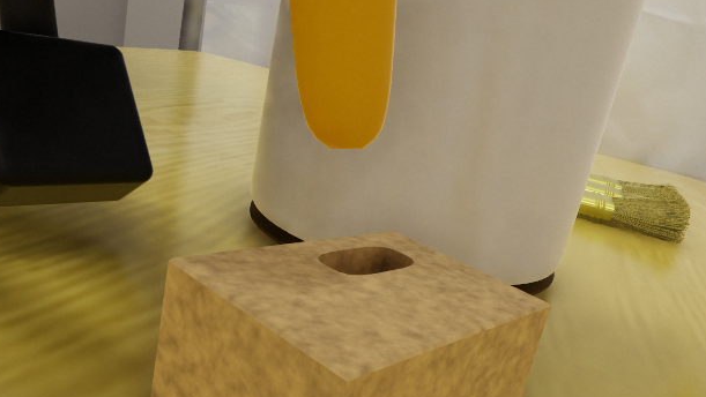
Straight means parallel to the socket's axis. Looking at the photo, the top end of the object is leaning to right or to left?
left

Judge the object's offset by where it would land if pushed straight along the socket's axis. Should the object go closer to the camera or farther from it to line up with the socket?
Farther

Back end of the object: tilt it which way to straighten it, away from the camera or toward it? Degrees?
Toward the camera, 10.1°

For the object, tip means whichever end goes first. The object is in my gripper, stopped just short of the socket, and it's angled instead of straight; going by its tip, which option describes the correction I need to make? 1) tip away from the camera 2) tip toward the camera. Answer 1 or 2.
1

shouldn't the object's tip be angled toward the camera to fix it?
no

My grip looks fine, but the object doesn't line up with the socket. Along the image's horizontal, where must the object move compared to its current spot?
To the right of it.
